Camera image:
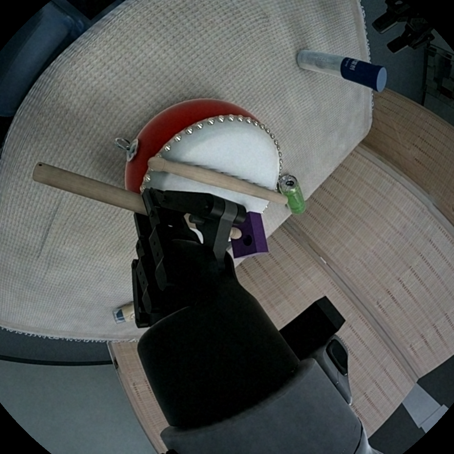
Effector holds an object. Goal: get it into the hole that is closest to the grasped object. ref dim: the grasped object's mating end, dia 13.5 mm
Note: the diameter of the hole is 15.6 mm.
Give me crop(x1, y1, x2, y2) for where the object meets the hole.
crop(190, 190, 290, 290)
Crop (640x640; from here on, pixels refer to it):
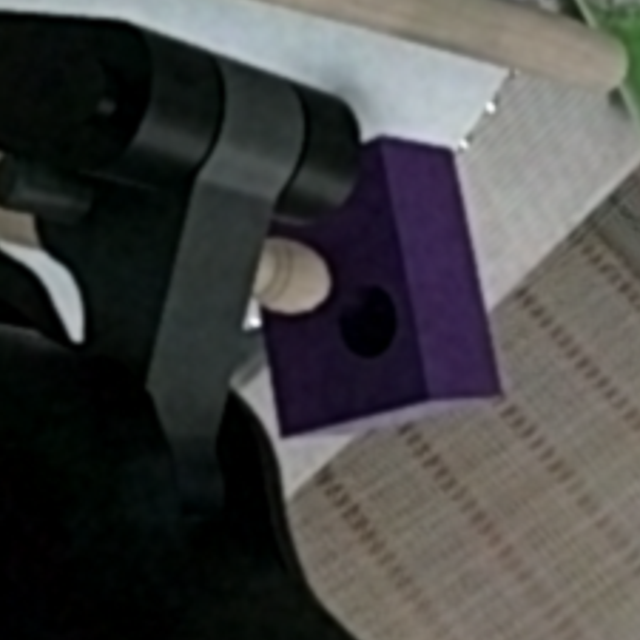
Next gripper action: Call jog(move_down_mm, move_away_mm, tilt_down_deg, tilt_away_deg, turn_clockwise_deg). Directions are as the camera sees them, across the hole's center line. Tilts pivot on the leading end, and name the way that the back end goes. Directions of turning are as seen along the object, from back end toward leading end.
jog(6.6, 3.8, 11, -5, 0)
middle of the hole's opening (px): [367, 320]
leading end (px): [320, 286]
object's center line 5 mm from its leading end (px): [302, 281]
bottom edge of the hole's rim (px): [366, 358]
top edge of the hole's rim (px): [368, 283]
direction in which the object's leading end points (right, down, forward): [0.76, 0.24, 0.61]
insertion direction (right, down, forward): [0.72, 0.06, 0.69]
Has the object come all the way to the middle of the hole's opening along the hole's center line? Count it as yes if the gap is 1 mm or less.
no
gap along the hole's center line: 19 mm
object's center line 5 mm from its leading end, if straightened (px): [303, 286]
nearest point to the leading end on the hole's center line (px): [305, 319]
